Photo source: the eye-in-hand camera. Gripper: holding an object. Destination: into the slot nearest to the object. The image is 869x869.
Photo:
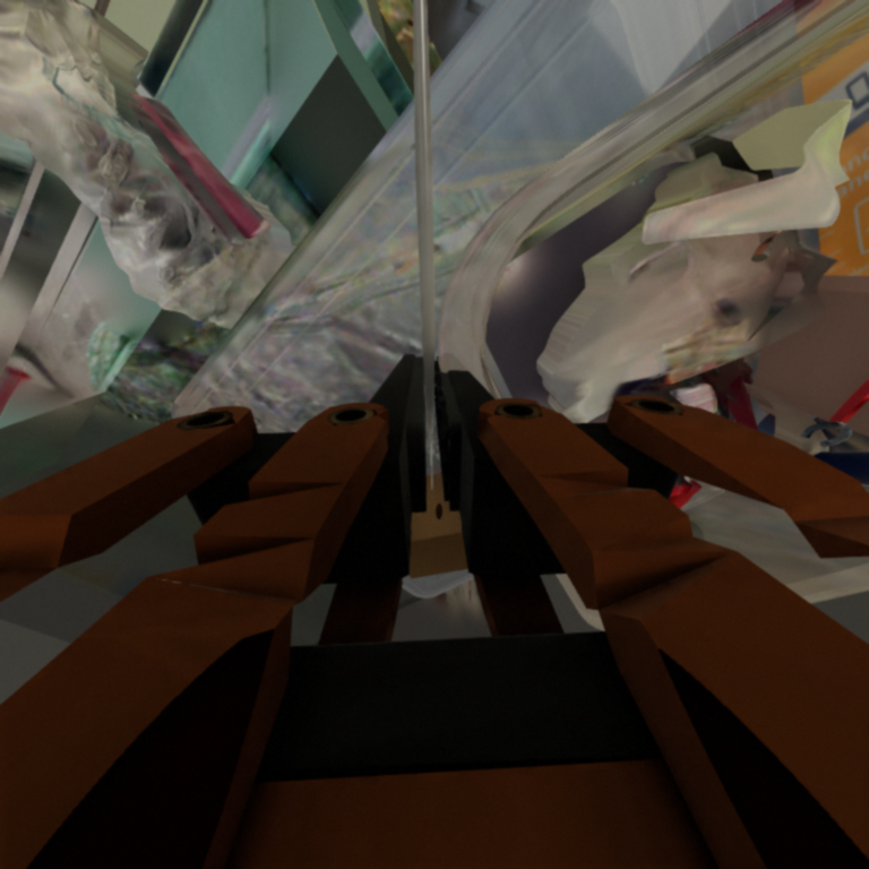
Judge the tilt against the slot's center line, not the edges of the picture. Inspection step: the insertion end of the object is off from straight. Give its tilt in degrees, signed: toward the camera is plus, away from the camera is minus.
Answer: 4°

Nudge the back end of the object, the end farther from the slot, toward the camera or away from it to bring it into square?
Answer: Toward the camera

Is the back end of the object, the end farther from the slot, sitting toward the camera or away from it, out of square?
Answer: Away from it

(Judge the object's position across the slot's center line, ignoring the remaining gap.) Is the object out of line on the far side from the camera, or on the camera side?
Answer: On the far side from the camera, 2 mm.

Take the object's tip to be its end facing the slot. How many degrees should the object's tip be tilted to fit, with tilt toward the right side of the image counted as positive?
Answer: 14°

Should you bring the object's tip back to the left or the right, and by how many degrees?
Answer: The right, 14°

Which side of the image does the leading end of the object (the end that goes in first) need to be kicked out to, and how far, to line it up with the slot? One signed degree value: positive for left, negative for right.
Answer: -14°
